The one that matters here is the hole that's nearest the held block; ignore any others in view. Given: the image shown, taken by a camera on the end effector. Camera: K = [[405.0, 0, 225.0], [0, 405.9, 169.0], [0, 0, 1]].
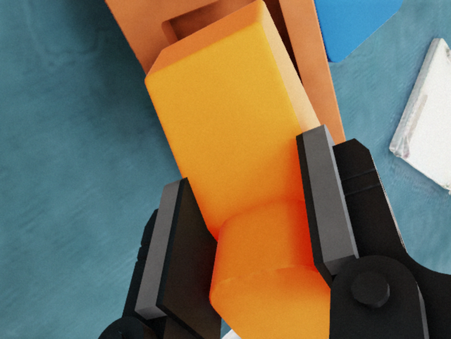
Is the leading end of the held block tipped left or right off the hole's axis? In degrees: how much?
4 degrees right
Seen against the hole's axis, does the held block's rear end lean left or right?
left
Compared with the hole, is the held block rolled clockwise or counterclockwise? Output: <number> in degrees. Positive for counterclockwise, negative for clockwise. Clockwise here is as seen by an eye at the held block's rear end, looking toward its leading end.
+8
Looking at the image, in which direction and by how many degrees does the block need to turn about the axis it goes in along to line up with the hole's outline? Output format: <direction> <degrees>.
clockwise 8
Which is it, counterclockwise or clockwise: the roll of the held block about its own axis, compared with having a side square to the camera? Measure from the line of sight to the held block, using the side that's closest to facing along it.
counterclockwise
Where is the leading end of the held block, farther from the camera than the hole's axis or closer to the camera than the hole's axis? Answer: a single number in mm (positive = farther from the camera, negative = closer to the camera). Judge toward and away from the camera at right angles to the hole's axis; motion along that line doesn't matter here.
-0.1
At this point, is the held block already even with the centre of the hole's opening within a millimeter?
no
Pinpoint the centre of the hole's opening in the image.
[250, 97]
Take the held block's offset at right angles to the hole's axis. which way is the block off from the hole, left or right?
right
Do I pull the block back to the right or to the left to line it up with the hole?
left
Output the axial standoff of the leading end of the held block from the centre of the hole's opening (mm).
12.7
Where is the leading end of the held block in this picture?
[259, 118]
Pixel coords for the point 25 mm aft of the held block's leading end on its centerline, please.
[255, 167]
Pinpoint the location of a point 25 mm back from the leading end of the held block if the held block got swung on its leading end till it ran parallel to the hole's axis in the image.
[262, 172]
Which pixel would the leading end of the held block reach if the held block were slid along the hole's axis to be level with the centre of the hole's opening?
[257, 96]
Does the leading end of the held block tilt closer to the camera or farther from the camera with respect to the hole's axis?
farther
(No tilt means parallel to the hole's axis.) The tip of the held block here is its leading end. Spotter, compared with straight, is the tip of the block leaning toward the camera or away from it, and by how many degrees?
Away from the camera, 4°
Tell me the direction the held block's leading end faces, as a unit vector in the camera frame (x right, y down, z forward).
[0.11, -0.61, 0.78]
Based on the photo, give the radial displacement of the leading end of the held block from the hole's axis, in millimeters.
2.2
